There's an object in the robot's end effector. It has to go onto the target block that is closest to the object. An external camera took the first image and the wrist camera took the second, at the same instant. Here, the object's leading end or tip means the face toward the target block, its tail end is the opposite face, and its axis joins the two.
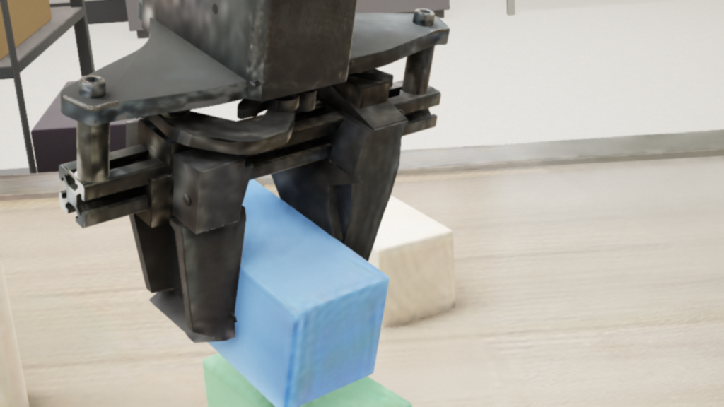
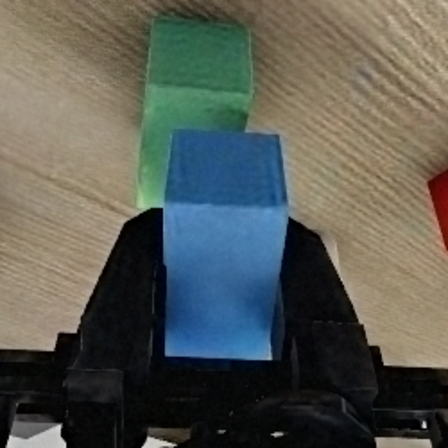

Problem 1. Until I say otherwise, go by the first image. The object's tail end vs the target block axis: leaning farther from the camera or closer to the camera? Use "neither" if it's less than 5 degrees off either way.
Closer
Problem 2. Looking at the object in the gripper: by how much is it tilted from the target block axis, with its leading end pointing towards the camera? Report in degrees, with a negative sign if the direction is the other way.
-11
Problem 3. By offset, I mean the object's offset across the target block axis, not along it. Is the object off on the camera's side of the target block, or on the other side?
the camera's side
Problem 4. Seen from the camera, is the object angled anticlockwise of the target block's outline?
Yes
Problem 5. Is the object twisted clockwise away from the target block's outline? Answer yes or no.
No
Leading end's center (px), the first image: x=258, y=329
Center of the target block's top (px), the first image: x=301, y=378
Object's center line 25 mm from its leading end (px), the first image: x=266, y=246
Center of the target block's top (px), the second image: x=188, y=158
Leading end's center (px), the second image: x=219, y=214
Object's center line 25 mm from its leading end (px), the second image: x=218, y=285
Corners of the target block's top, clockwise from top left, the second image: x=145, y=86, x=255, y=97, x=222, y=216, x=132, y=209
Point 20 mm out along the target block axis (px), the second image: x=186, y=217
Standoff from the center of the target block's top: 16.4 mm
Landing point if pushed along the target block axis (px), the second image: x=219, y=167
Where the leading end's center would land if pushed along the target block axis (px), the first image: x=264, y=387
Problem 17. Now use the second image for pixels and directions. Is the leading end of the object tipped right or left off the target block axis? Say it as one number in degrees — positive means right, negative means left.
+1
